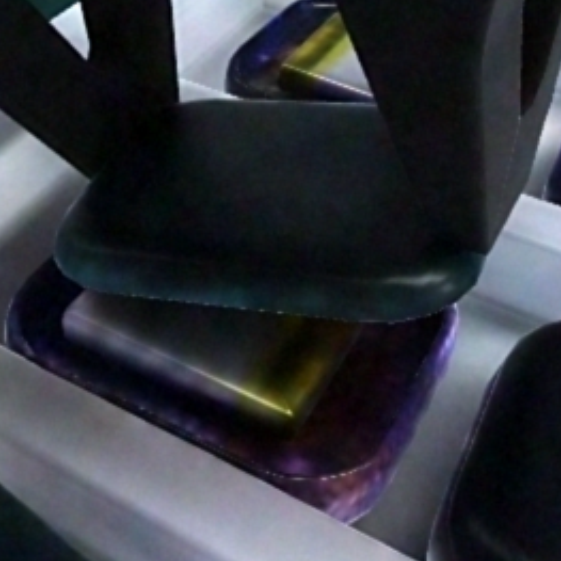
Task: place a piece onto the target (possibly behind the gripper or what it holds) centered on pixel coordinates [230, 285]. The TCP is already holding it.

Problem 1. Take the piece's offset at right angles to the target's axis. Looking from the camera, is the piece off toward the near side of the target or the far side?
Far side
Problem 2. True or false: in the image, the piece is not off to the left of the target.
True
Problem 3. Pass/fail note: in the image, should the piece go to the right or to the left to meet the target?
To the left
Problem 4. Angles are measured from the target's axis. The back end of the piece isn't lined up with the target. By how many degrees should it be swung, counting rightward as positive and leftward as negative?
+8°
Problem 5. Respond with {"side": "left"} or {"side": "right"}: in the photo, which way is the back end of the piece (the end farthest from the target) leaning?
{"side": "left"}
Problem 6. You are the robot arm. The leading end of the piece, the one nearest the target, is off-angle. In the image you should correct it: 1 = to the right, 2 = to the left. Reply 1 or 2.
2
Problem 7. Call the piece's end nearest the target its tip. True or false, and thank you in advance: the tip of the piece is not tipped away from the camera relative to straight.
True
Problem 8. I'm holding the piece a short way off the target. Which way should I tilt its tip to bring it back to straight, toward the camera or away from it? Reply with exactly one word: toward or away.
away
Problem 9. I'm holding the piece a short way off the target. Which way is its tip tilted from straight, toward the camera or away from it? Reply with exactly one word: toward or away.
toward
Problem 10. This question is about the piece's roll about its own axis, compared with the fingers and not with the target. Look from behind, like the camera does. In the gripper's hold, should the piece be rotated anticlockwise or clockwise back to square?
It should be rotated clockwise by 15 degrees.
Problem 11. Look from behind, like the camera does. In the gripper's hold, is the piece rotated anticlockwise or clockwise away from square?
It's rotated anticlockwise by 15 degrees.
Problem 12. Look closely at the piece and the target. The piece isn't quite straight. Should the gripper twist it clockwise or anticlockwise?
clockwise
